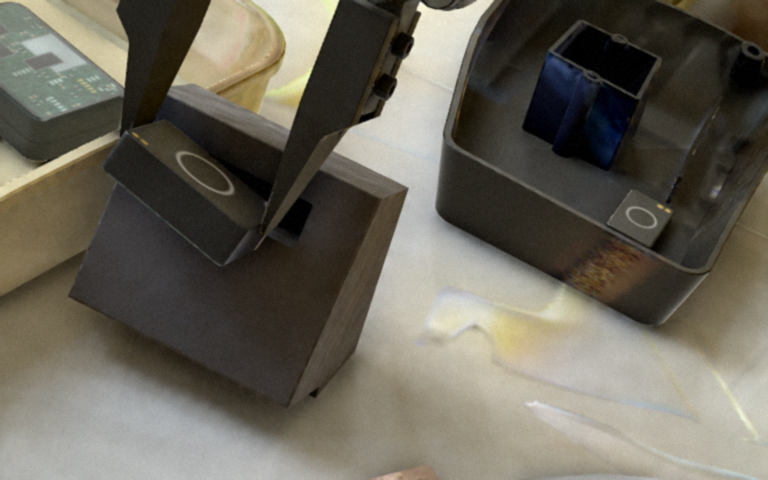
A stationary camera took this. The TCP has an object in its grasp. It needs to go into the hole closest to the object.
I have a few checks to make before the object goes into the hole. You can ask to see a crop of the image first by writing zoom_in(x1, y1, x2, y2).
zoom_in(40, 40, 340, 340)
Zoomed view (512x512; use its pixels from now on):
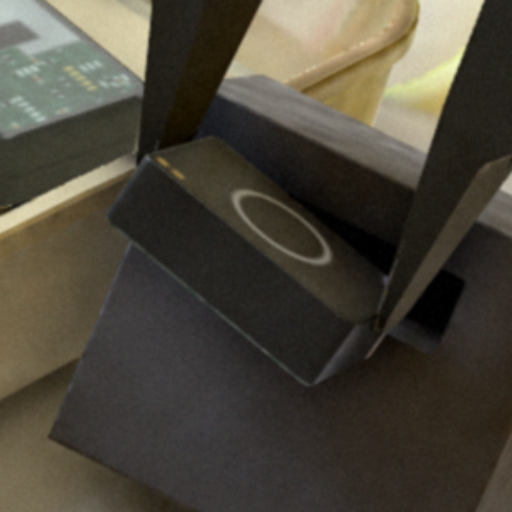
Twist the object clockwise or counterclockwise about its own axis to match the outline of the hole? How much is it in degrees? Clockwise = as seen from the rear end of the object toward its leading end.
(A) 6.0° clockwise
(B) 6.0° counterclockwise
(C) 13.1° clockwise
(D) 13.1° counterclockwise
D
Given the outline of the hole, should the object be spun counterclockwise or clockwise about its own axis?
Counterclockwise
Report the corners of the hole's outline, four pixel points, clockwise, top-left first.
x=233, y=166, x=466, y=281, x=433, y=356, x=201, y=241
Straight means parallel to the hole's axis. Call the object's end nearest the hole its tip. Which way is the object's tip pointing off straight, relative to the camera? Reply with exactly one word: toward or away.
toward
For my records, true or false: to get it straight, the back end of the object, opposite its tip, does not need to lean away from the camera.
True
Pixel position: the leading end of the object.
x=292, y=245
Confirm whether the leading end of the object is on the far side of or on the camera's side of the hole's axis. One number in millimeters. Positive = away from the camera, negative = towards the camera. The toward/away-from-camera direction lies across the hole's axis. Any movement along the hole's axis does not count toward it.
3.3
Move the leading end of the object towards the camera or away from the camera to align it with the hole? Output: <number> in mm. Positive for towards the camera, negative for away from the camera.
3.3
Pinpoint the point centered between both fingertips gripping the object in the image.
x=262, y=271
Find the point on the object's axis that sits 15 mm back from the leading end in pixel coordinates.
x=251, y=261
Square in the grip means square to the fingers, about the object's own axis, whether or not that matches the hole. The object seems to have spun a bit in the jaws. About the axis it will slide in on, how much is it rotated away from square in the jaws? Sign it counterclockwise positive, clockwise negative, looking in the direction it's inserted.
-12.8°
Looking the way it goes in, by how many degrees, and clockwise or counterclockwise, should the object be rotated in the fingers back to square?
It should be rotated 12.8° counterclockwise back to square.
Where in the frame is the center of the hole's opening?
x=333, y=261
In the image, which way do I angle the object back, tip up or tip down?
Tip down
